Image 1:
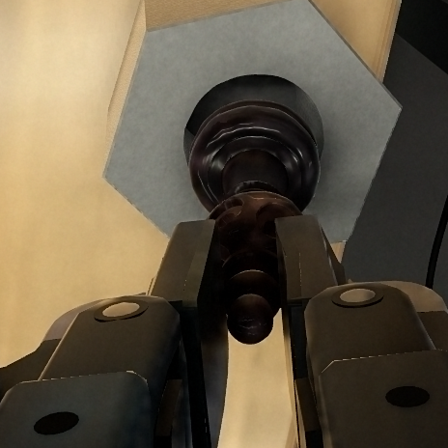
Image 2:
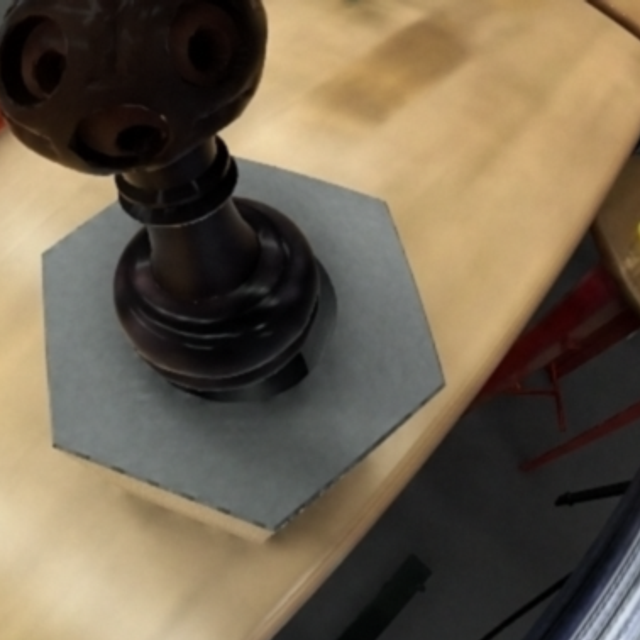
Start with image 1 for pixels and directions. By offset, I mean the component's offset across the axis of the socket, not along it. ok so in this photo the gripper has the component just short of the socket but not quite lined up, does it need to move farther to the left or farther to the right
farther to the right
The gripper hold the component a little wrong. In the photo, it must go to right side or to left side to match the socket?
Right side
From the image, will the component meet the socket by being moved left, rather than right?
No
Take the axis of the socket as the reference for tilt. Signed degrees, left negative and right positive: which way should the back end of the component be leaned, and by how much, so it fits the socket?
+8°
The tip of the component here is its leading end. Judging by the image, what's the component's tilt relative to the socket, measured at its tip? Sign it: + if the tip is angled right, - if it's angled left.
8°
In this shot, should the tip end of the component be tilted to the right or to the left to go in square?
It should be tilted to the left.
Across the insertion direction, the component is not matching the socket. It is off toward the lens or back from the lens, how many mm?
Back from the lens, 2.1 mm.
